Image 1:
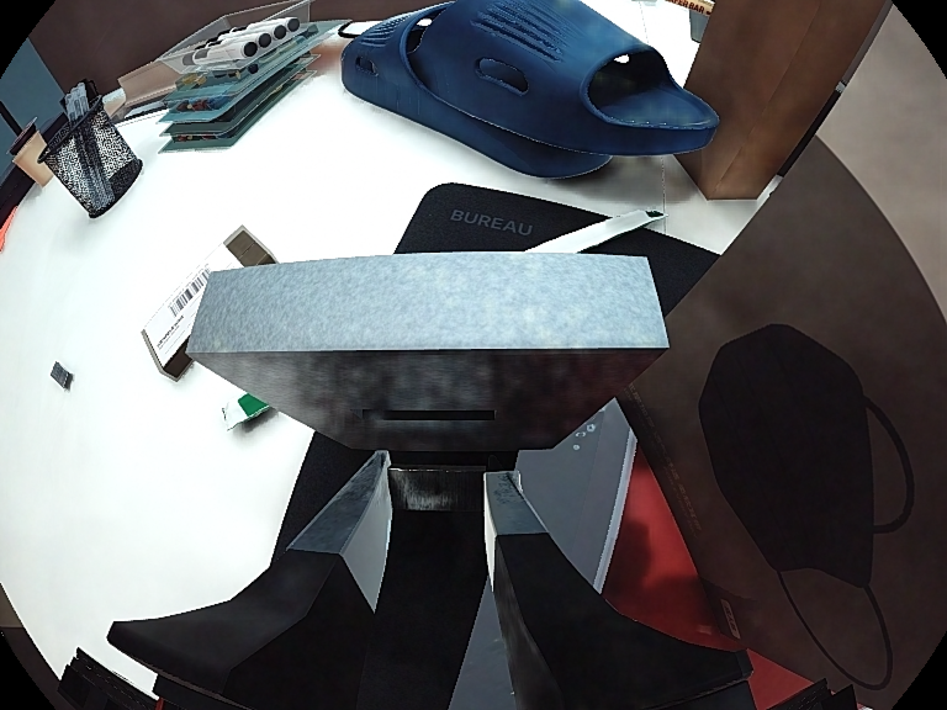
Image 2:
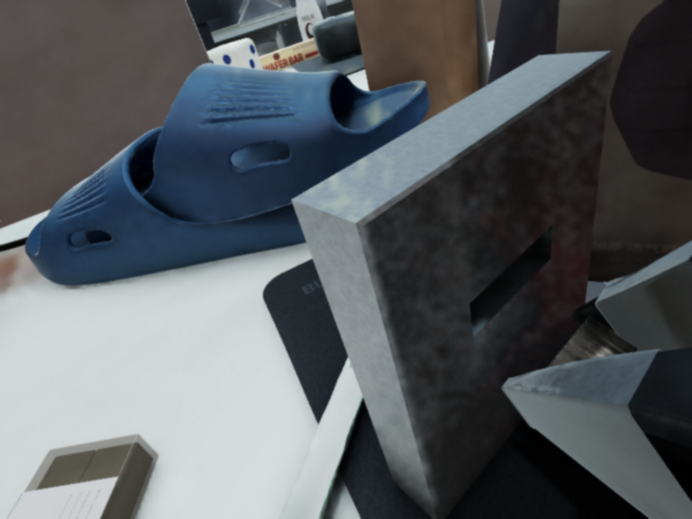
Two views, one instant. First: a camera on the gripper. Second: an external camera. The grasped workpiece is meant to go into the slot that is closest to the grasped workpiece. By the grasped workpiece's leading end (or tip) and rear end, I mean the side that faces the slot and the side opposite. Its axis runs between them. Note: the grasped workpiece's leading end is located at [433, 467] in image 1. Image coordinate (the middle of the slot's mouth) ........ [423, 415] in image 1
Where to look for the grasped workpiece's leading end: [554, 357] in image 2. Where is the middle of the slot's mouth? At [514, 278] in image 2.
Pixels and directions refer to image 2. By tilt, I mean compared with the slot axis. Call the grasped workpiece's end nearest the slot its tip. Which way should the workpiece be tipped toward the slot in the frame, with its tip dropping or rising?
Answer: dropping
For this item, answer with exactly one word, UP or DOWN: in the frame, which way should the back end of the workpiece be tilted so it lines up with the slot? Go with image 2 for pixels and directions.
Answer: UP
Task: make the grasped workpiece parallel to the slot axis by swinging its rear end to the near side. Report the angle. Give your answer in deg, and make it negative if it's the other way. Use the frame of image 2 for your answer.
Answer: +15
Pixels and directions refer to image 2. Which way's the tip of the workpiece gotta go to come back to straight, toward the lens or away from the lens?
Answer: Away
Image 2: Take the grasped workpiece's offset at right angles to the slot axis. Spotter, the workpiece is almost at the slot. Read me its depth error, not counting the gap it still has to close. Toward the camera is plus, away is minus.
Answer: -15.9 mm
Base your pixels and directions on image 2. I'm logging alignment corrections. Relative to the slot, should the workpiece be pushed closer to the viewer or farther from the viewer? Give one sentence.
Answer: It should be pushed closer to the viewer.
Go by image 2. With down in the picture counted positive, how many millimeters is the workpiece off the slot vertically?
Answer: 13.9 mm
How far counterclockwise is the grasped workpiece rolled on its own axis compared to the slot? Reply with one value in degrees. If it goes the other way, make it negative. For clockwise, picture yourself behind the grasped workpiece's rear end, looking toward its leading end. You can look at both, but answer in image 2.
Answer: +1
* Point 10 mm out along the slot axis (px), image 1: [422, 457]
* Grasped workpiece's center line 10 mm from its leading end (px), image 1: [434, 499]
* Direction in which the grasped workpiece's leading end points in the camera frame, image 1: [-0.01, -1.00, 0.05]
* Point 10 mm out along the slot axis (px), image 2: [556, 293]
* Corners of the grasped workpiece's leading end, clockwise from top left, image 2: [588, 315], [579, 327], [517, 402], [525, 393]
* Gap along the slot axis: 10.2 mm
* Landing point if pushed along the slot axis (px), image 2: [516, 339]
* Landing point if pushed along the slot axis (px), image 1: [434, 432]
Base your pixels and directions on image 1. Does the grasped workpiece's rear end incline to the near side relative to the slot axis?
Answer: No
